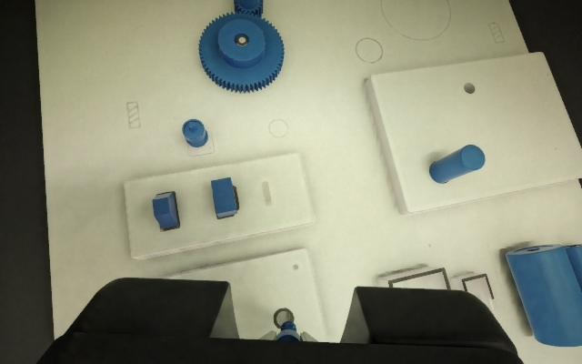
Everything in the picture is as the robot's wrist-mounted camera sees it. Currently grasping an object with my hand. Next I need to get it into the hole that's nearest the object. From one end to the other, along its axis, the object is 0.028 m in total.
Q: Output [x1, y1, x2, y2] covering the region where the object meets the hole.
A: [240, 264, 340, 364]
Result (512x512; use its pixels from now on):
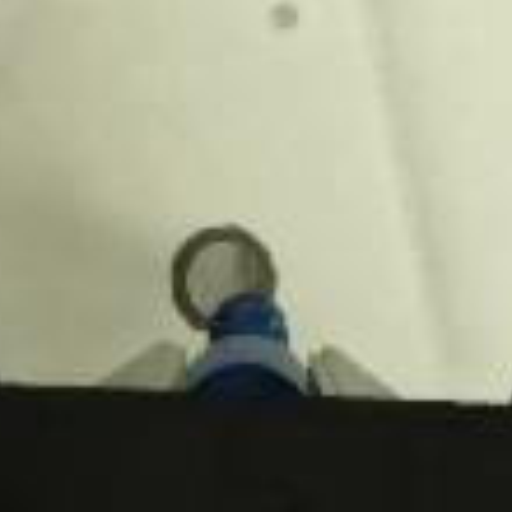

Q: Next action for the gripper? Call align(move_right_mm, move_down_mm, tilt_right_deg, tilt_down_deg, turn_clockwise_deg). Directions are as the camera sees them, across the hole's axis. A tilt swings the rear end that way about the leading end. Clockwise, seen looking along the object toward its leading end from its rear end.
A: align(-0.1, 0.1, 7, -6, 0)

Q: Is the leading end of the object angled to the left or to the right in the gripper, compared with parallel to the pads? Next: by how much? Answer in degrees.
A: 0°
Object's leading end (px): [248, 332]
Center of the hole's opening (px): [223, 280]
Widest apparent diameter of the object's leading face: 84 px
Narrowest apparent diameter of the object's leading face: 79 px
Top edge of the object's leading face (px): [248, 290]
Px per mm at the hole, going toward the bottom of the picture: 8.8
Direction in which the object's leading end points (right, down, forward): [0.00, 0.11, 0.99]
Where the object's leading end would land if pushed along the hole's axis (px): [223, 279]
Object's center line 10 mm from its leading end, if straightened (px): [258, 354]
